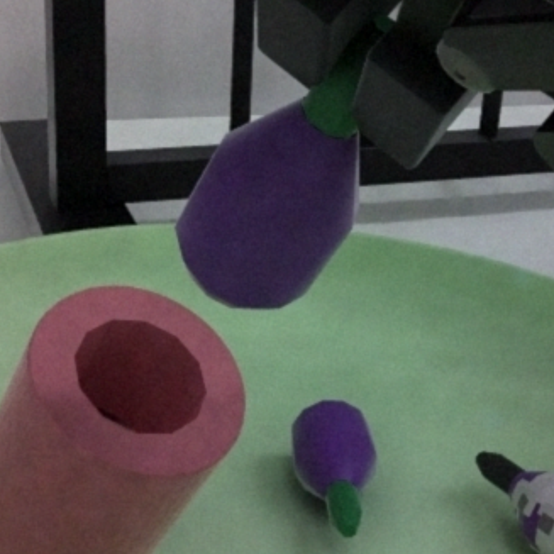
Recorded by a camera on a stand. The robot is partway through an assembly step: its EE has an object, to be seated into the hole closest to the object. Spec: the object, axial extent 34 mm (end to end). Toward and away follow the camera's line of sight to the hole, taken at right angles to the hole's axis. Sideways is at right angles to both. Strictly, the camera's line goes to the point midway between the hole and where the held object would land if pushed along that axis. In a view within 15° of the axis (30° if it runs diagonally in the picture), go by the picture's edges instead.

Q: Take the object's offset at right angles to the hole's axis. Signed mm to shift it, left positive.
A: 2.5 mm

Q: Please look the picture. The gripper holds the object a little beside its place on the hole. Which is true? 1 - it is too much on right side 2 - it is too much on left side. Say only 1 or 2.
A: 1

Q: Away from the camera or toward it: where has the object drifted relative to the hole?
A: Toward it

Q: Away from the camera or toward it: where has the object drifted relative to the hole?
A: Toward it

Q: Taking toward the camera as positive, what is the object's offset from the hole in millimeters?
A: 5.2 mm
